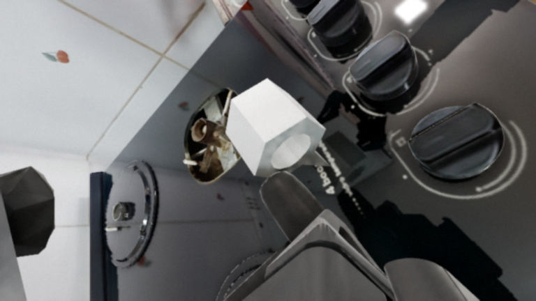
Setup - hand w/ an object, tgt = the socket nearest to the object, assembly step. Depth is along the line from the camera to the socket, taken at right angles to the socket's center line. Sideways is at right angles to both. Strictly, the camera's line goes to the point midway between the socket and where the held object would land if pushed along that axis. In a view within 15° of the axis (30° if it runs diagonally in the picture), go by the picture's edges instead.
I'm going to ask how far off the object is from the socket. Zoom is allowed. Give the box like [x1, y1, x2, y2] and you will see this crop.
[170, 80, 330, 240]
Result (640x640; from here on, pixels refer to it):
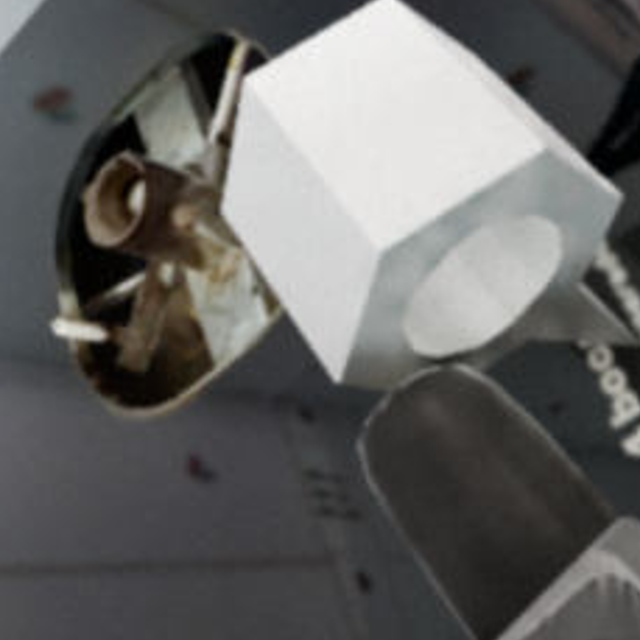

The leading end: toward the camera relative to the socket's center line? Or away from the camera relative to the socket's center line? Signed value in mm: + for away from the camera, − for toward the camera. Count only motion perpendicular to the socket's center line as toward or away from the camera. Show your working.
Leading end at [404, 395], socket at [484, 289]
Gap along the axis ≈ 3.9 mm
Pushed straight in, it lands at [391, 377]
Its miss has a component of 12.6 px away from the camera
Scale that way ≈ 3.16 px/mm
Offset = 12.6 / 3.16 = 4.0 mm
Final answer: 4.0

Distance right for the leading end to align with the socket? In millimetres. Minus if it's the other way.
19.8

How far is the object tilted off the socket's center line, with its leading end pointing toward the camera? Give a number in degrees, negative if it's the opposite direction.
11

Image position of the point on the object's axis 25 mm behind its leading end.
[506, 527]

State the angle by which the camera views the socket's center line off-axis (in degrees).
61°

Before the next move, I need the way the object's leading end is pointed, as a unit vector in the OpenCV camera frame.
[-0.59, -0.71, 0.38]

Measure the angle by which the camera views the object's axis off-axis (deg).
73°

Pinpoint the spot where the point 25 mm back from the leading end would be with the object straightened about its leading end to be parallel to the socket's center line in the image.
[496, 525]
